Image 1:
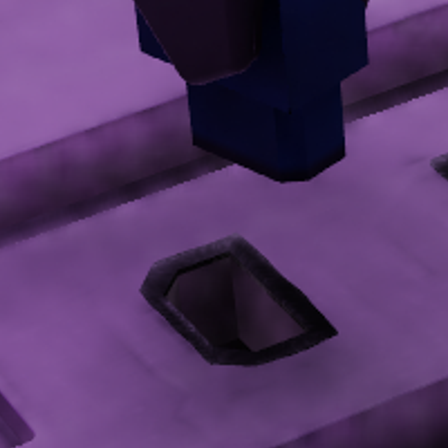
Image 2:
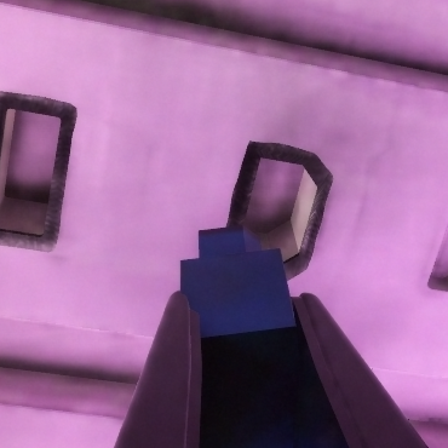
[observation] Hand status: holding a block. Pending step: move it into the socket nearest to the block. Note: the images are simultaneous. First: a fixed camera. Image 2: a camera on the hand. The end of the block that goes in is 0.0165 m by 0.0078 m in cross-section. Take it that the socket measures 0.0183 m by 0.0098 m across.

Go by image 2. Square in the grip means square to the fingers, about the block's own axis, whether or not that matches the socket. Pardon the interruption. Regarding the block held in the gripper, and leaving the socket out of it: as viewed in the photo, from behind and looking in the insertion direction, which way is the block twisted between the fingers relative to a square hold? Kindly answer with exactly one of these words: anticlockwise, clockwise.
anticlockwise
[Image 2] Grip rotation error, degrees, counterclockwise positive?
+9°
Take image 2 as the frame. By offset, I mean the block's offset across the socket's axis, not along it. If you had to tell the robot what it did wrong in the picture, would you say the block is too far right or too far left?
I'd say it's too far left.
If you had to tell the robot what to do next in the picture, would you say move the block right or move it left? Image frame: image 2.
I'd say move it right.
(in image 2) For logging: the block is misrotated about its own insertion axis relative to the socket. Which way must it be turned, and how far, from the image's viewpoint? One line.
clockwise 18 degrees
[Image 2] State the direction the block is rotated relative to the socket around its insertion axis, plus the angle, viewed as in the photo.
counterclockwise, 18°
